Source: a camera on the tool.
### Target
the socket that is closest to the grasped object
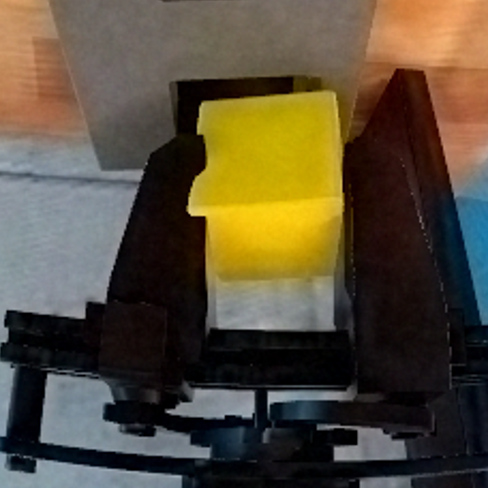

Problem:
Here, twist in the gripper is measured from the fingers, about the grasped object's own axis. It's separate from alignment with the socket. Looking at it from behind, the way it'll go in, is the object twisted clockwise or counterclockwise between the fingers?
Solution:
counterclockwise
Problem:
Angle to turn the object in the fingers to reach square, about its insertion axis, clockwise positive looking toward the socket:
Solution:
+9°
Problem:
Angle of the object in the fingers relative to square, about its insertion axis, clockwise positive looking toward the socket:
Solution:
-9°
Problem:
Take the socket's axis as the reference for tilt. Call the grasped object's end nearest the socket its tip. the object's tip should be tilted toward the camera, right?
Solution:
yes
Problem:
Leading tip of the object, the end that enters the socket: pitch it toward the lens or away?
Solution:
Toward the lens
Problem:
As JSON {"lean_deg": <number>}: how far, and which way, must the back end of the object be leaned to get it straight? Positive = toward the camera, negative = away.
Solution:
{"lean_deg": -7}
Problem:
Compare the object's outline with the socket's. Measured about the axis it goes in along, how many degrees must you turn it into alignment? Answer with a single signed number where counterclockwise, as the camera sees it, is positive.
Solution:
-10 degrees
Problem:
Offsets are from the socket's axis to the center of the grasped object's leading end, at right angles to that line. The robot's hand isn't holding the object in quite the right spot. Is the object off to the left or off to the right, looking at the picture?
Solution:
It's off to the right.
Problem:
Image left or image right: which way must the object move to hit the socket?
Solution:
Image left
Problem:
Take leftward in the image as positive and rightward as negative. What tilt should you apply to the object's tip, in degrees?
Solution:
6°
